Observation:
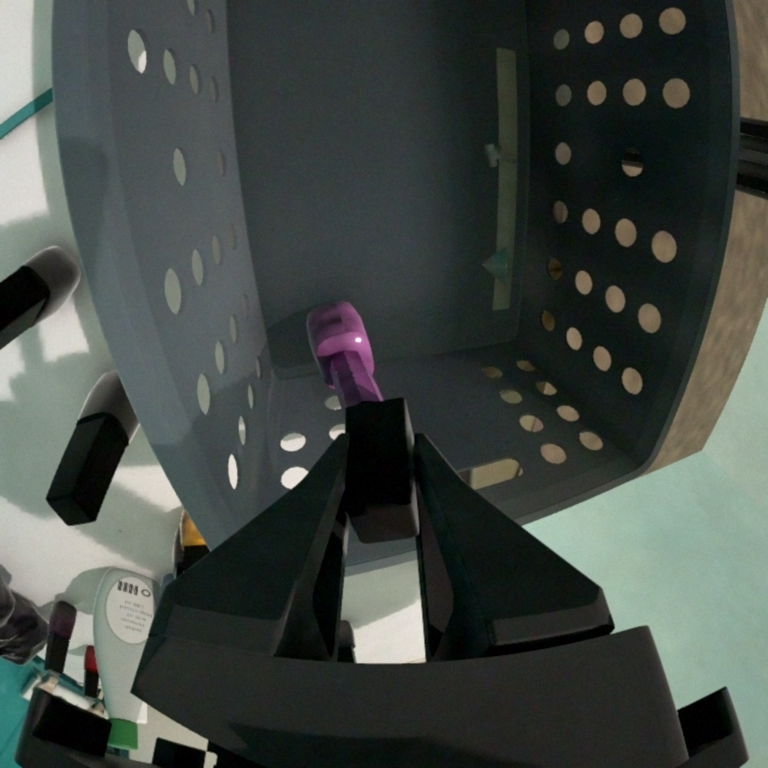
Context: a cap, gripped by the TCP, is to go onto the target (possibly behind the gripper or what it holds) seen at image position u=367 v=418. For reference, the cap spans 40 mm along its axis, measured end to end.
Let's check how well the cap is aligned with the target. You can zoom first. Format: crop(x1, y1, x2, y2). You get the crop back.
crop(280, 360, 480, 560)
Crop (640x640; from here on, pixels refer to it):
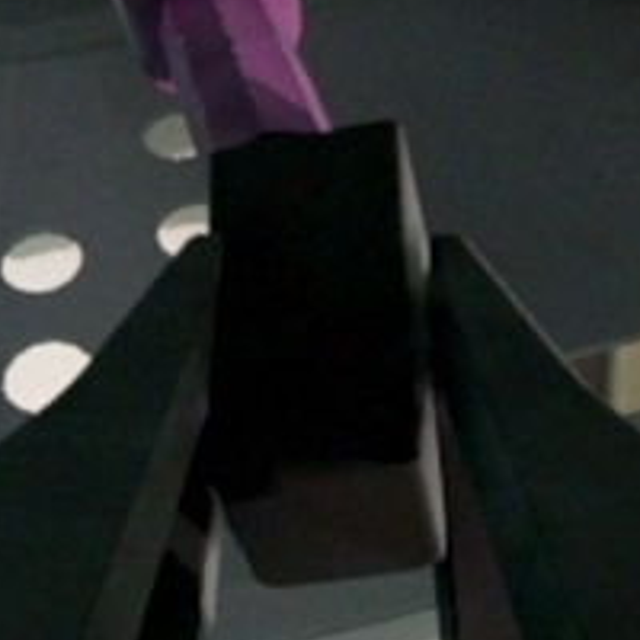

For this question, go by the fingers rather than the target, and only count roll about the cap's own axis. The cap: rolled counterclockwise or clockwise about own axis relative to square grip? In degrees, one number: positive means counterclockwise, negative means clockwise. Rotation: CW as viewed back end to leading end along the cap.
12.1

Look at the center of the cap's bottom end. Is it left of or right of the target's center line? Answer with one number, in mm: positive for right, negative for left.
3.0

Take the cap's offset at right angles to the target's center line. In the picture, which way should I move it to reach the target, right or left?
left

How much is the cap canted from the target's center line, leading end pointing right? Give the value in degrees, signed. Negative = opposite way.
13.5

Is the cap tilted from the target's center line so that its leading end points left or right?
right
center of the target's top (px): (280, 187)
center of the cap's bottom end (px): (321, 209)
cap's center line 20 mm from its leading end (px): (325, 351)
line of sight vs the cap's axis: 40.2 degrees
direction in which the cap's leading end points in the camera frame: [-0.02, -0.56, 0.83]
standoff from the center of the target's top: 5.1 mm
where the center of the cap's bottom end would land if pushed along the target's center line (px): (309, 180)
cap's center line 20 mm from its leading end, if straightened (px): (377, 341)
